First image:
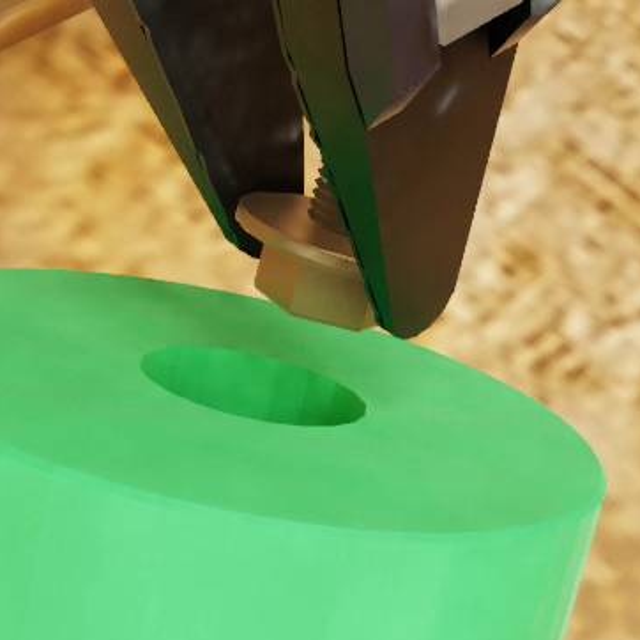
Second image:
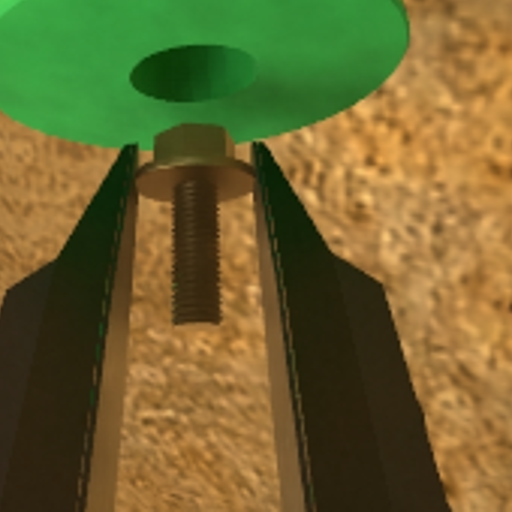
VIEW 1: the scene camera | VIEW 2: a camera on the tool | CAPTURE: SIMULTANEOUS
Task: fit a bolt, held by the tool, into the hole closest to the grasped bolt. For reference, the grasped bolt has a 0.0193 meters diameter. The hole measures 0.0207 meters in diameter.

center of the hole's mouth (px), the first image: (255, 385)
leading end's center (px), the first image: (323, 307)
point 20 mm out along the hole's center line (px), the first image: (300, 178)
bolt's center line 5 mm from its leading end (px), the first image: (336, 258)
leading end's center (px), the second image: (195, 136)
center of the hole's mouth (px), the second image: (194, 75)
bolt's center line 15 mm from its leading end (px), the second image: (195, 233)
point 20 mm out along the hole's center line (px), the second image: (204, 201)
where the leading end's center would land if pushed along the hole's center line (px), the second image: (191, 91)
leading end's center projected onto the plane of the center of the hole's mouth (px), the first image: (305, 384)

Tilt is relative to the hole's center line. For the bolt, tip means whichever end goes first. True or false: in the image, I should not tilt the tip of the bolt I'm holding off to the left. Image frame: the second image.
False

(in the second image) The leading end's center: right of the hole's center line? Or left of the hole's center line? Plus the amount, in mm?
1 mm left

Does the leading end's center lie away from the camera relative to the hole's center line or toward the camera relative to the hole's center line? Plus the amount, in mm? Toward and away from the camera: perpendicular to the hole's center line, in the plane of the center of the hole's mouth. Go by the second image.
6 mm away

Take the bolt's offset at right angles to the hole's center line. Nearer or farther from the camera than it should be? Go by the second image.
farther

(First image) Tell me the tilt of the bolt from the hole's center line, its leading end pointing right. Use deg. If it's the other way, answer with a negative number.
-2

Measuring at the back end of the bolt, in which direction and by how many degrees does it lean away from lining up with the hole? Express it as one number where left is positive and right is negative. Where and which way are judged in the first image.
-2°
